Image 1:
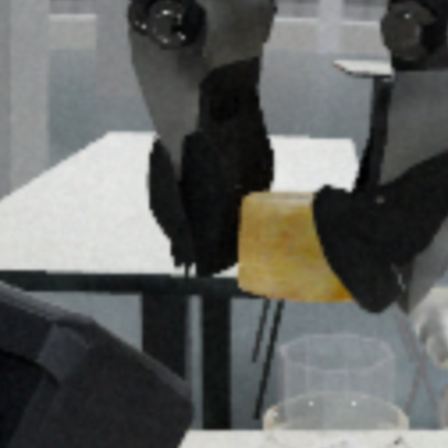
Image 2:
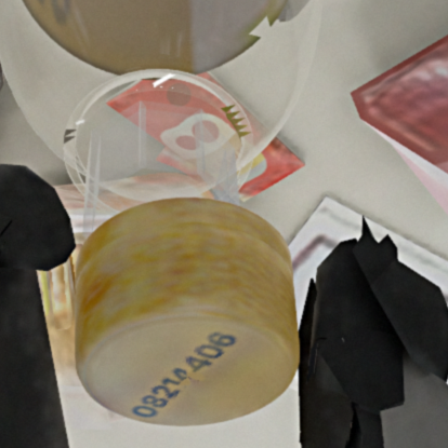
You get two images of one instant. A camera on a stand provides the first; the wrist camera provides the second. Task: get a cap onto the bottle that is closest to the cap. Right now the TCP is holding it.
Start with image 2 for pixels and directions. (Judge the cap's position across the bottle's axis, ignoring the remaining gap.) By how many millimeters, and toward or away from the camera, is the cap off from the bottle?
4.7 mm toward the camera.

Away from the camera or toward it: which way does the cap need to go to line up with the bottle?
away

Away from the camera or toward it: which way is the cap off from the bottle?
toward

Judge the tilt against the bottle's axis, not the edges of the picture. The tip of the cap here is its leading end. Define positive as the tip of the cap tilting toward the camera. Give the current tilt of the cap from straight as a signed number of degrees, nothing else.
5.4

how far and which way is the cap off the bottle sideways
3.2 mm right

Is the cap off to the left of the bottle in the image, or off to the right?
It's off to the right.

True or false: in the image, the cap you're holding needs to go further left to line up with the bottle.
True
